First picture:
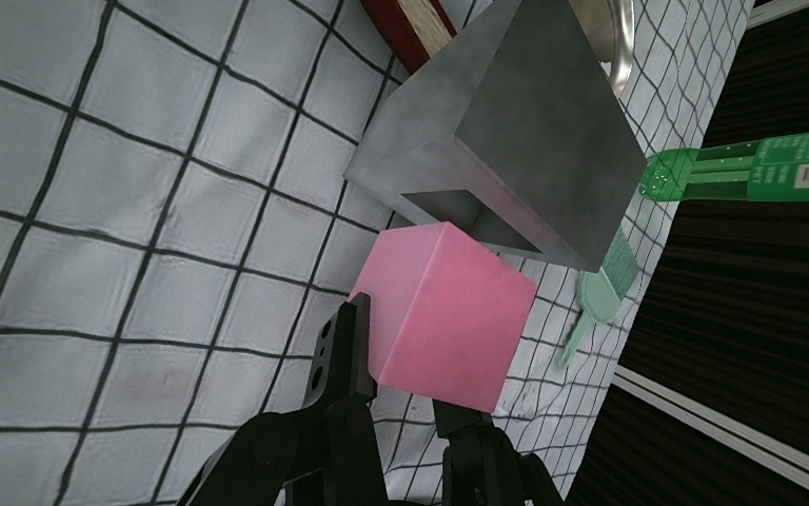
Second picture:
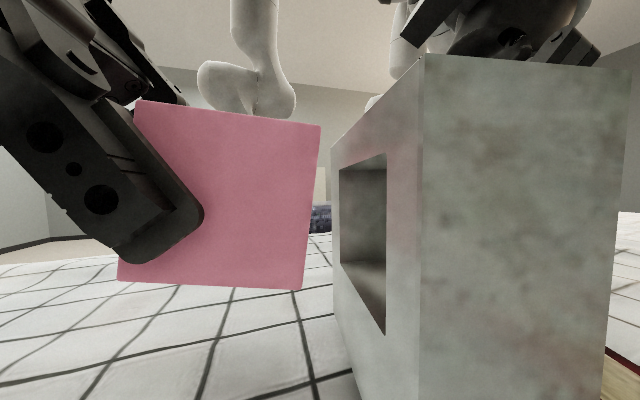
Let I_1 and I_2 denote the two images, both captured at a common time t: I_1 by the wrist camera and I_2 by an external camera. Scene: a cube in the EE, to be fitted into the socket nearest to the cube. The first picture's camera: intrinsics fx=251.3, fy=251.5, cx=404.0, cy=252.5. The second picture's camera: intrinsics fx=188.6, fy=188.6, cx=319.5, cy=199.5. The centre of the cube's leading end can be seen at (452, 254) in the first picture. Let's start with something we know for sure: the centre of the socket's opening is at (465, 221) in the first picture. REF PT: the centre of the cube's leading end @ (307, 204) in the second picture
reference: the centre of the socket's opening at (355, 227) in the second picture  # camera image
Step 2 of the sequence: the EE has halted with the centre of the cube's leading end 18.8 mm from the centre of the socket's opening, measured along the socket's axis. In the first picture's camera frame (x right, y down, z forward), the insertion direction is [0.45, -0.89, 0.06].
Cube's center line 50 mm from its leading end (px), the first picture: (406, 369)
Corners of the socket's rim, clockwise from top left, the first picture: (399, 193), (467, 189), (544, 254), (464, 238)
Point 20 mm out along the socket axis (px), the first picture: (447, 258)
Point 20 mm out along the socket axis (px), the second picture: (306, 230)
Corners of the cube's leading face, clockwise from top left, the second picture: (322, 124), (301, 292), (299, 246), (310, 157)
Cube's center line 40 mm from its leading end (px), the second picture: (209, 192)
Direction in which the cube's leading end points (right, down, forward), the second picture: [0.99, 0.12, 0.12]
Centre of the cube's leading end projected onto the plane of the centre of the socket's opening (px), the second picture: (350, 203)
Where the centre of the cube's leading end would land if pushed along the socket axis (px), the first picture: (471, 215)
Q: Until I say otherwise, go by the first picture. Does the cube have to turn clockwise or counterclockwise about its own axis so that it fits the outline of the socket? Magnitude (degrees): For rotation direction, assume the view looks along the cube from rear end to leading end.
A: Clockwise, 2.4 degrees
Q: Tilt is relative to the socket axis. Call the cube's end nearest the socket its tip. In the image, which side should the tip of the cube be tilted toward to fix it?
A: Right
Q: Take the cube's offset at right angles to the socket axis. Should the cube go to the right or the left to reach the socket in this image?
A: The left
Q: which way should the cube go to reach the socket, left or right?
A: left
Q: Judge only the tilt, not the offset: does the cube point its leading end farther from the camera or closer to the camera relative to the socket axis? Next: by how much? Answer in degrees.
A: Farther, 8.0 degrees
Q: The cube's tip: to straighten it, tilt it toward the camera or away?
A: Toward, by 8.0°.
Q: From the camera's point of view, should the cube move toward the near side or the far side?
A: Toward the far side.
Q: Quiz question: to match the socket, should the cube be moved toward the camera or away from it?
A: Away from it
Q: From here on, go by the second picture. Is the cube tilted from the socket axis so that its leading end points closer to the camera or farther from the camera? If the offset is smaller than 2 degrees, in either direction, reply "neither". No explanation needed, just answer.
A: neither
